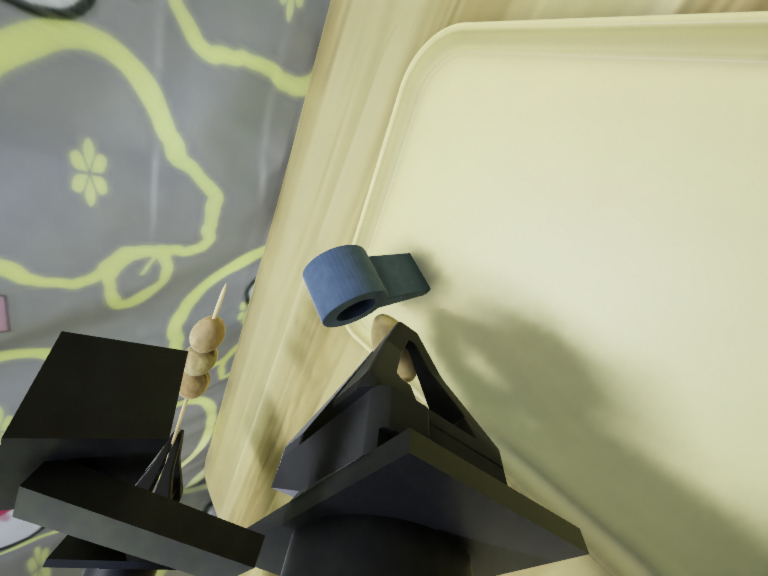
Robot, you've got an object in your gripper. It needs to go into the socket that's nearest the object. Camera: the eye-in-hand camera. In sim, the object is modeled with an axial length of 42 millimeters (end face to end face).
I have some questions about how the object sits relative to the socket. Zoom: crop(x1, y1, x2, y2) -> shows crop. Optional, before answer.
crop(270, 230, 430, 390)
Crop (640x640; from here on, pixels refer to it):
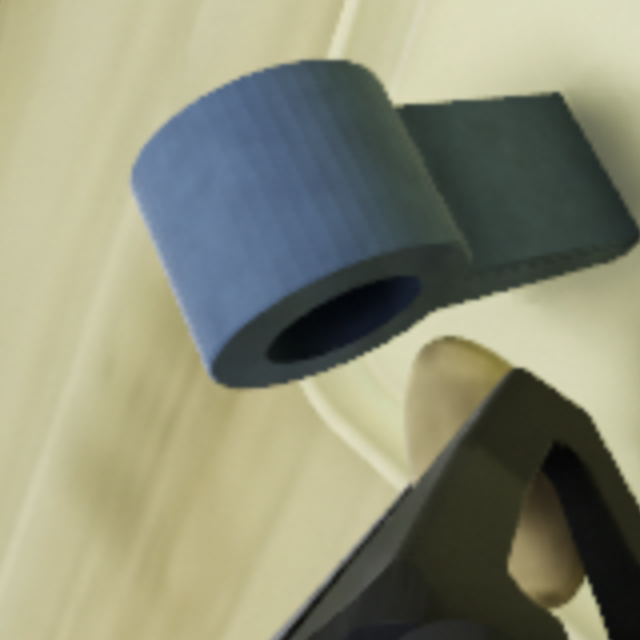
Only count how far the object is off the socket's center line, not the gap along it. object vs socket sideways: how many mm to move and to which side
10 mm, left
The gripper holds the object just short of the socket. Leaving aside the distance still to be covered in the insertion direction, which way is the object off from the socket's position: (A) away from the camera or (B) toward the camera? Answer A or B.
A
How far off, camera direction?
8 mm too far from the camera.
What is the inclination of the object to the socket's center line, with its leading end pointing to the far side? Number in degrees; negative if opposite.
-2
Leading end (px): (432, 340)
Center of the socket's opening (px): (344, 320)
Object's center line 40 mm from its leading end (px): (556, 590)
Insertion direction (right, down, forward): [-0.44, -0.84, 0.33]
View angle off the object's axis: 76°
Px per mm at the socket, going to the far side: 2.2
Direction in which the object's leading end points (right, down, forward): [-0.44, -0.85, 0.31]
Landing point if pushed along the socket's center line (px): (414, 304)
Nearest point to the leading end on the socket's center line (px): (362, 358)
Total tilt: 2°
